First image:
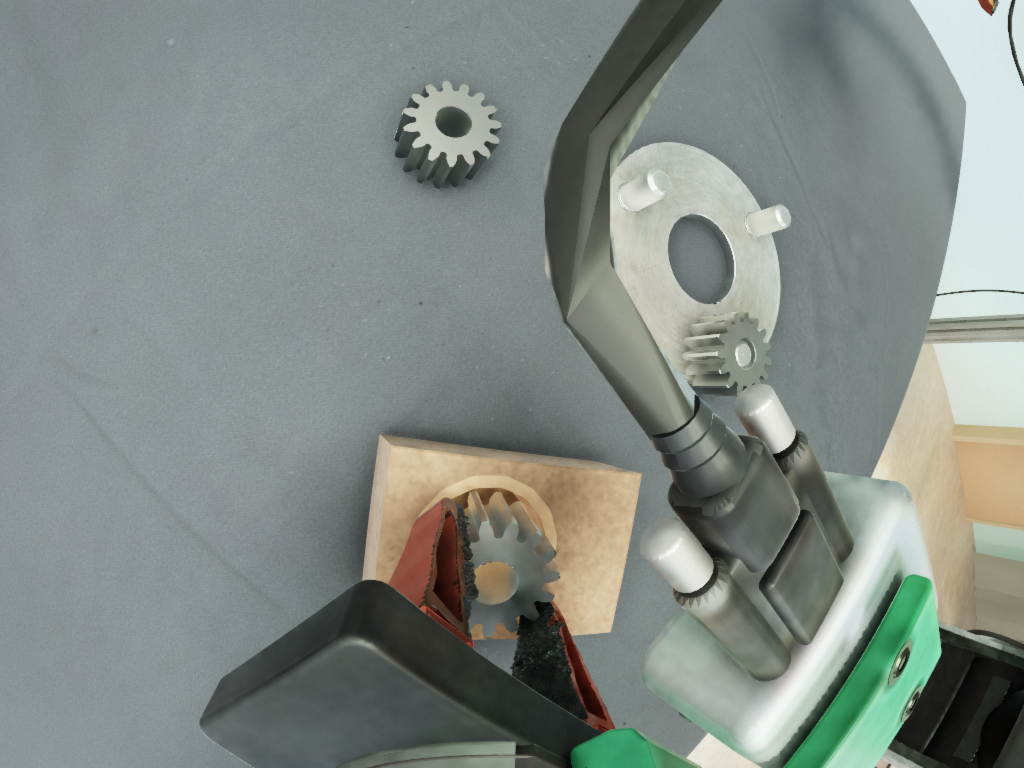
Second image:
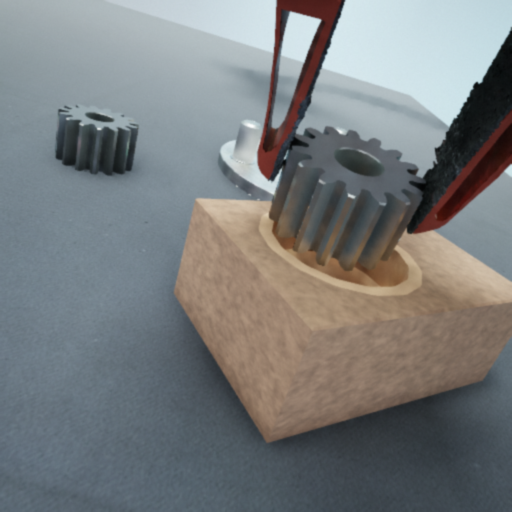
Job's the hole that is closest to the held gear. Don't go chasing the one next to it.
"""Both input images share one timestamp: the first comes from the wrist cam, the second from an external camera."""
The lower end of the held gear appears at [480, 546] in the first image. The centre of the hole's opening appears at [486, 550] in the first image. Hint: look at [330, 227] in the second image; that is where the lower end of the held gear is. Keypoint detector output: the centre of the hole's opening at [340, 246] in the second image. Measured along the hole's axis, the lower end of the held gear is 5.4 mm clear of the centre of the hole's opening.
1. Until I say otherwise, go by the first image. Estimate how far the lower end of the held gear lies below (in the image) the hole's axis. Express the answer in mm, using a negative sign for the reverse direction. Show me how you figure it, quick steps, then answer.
Leading end at [480, 546], hole at [486, 550]
Gap along the axis ≈ 5.4 mm
Pushed straight in, it lands at [476, 541]
Its miss has a component of 10.2 px toward the top of the picture
Scale that way ≈ 2.59 px/mm
Offset = 10.2 / 2.59 = 3.9 mm
Answer: -3.9
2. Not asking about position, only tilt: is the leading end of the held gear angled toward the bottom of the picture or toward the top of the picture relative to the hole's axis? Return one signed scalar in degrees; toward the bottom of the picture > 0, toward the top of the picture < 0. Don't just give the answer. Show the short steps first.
Leading end at [480, 546]
20 mm back along its center line: [490, 574]
If it were straight, that would be at [500, 565]
The difference has a component of 8.9 px toward the bottom of the picture
At about 2.92 px/mm, that's 8.9 / 2.92 = 3.0 mm
Its back end leans asin(3.0 / 20) = 9° that way, so its leading end points toward the top of the picture
Answer: -9
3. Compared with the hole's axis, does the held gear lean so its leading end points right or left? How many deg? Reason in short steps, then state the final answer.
Leading end at [480, 546]
20 mm back along its center line: [490, 574]
If it were straight, that would be at [500, 565]
The difference has a component of 9.3 px left
At about 3.06 px/mm, that's 9.3 / 3.06 = 3.0 mm
Its back end leans asin(3.0 / 20) = 9° that way, so its leading end points right
Answer: 9 degrees right
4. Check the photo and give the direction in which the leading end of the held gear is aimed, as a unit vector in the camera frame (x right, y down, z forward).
[-0.21, -0.15, 0.97]
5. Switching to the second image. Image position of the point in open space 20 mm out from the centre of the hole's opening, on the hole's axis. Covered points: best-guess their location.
[362, 191]
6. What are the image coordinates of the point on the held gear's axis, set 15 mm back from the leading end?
[346, 190]
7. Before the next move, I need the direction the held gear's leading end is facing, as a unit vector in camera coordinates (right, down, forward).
[-0.24, 0.74, 0.63]
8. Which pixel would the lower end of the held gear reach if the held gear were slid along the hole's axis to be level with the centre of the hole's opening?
[325, 241]
